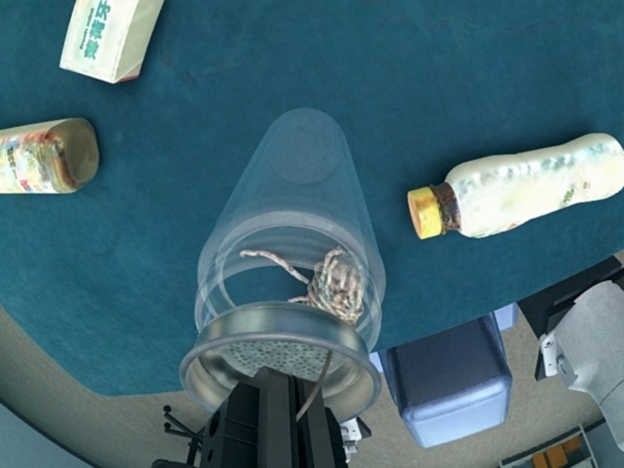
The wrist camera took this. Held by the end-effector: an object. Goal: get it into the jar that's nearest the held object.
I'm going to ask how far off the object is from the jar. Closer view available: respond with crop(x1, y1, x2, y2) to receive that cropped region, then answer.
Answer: crop(130, 170, 420, 460)
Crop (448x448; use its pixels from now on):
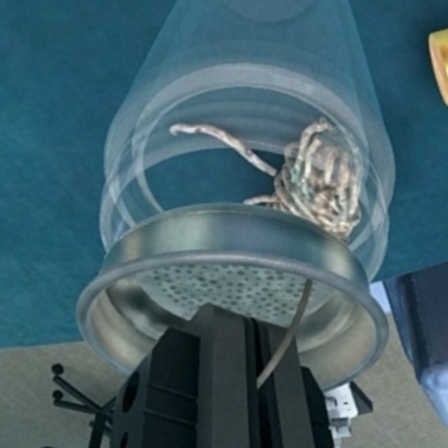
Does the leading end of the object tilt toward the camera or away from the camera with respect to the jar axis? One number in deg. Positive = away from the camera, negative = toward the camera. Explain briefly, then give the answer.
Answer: Leading end at (235, 277)
10 mm back along its center line: (232, 324)
If it were straight, that would be at (230, 323)
The difference has a component of 0.8 px away from the camera
At about 3.01 px/mm, that's 0.8 / 3.01 = 0.3 mm
Its tail end leans asin(0.3 / 10) = 2° that way, so its leading end points toward the camera
Final answer: -2
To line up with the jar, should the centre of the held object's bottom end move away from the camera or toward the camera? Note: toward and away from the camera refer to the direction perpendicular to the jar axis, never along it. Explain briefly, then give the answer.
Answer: Leading end at (235, 277), jar at (240, 254)
Gap along the axis ≈ 8.2 mm
Pushed straight in, it lands at (238, 244)
Its miss has a component of 9.8 px toward the camera
Scale that way ≈ 3.26 px/mm
Offset = 9.8 / 3.26 = 3.0 mm
Final answer: away
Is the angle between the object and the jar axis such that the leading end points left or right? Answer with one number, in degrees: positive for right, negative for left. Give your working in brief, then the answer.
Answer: Leading end at (235, 277)
10 mm back along its center line: (232, 324)
If it were straight, that would be at (230, 323)
The difference has a component of 1.6 px right
At about 5.9 px/mm, that's 1.6 / 5.9 = 0.3 mm
Its tail end leans asin(0.3 / 10) = 2° that way, so its leading end points left
Final answer: -2
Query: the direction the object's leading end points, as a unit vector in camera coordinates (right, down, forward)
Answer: [-0.01, -0.56, 0.83]
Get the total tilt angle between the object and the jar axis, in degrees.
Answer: 2
